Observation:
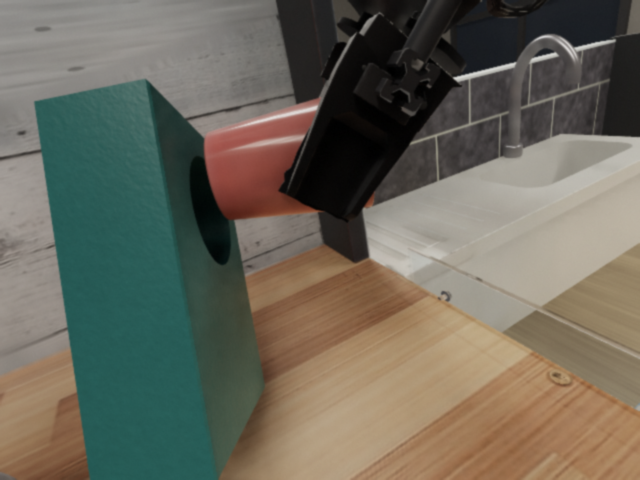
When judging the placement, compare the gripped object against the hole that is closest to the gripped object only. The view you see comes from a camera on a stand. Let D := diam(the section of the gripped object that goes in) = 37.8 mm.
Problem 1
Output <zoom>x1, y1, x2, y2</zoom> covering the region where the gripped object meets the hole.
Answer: <zoom>50, 40, 370, 360</zoom>
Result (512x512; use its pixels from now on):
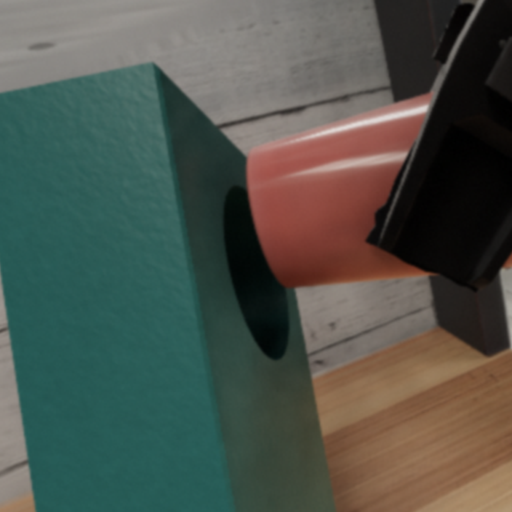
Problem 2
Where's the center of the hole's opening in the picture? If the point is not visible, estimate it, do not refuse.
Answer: [260, 274]
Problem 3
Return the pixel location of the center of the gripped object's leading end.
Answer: [272, 219]
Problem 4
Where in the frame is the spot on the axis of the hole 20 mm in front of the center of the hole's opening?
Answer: [340, 257]
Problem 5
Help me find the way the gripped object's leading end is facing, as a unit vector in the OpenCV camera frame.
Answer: [-0.98, 0.19, 0.01]
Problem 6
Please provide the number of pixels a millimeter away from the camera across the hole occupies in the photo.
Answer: 1.2
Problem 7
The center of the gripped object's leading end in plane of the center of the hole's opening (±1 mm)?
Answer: no
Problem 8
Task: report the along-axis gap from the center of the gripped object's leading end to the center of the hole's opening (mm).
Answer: 7.4
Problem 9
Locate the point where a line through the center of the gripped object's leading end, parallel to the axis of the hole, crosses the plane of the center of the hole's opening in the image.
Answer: [240, 226]
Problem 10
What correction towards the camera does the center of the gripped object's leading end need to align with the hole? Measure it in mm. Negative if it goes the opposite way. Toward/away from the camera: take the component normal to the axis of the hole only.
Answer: -5.8
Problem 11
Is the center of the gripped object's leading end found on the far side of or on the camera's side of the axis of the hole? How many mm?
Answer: 5.8 mm to the camera's side
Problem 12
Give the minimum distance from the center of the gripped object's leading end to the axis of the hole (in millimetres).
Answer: 13.3
